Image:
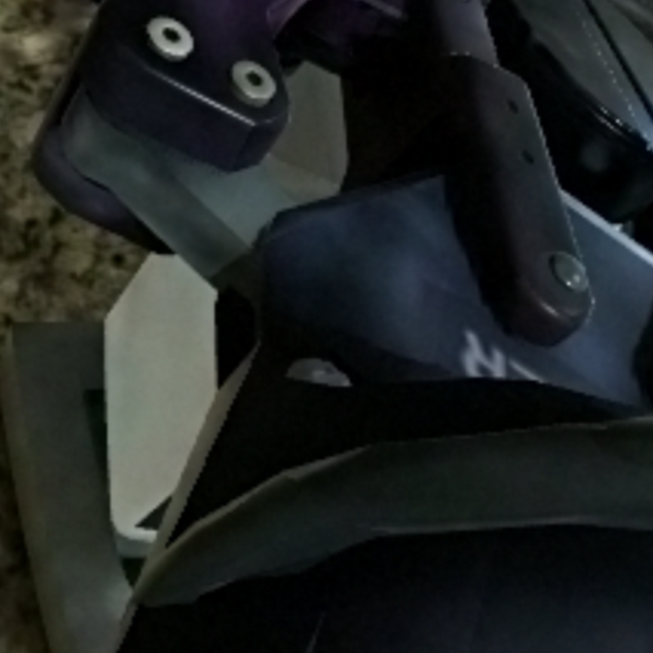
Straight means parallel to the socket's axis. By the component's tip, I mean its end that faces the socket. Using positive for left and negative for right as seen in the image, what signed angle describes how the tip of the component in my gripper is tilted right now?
8.2°
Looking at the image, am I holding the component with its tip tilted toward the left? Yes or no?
Yes
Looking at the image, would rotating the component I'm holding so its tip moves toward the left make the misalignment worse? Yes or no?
Yes
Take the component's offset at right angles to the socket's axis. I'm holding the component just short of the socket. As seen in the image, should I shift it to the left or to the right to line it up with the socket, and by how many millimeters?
To the right, 4 mm
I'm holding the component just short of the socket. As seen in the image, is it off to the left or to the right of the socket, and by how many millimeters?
To the left, 4 mm
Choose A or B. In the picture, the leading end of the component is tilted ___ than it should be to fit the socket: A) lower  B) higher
A
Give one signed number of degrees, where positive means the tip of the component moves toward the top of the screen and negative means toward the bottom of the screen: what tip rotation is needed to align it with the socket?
6.6
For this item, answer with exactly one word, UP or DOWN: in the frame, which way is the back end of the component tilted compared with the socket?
UP
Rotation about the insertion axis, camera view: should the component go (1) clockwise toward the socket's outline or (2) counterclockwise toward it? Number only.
2
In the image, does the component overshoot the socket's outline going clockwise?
Yes.
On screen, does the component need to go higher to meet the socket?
No
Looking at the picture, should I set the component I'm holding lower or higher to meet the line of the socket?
lower
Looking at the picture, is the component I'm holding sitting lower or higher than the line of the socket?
higher
